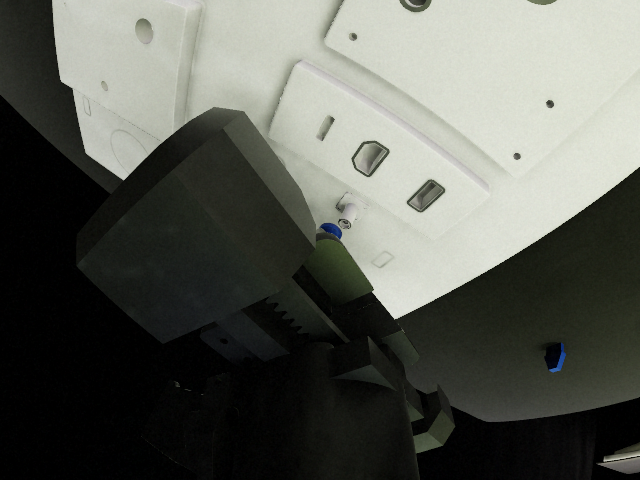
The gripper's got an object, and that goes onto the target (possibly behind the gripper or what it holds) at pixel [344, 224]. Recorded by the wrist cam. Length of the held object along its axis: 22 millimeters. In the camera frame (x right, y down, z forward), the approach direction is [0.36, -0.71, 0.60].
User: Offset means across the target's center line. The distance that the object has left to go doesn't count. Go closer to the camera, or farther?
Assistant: Closer.
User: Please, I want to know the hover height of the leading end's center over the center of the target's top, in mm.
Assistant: 5.7
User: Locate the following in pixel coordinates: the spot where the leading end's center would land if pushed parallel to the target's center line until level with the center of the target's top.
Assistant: (334, 224)
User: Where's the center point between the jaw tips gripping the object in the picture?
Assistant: (324, 243)
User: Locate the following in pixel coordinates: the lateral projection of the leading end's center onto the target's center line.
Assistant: (341, 231)
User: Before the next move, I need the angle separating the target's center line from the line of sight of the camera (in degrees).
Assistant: 49
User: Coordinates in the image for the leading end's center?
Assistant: (330, 231)
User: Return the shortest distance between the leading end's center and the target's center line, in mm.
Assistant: 7.2
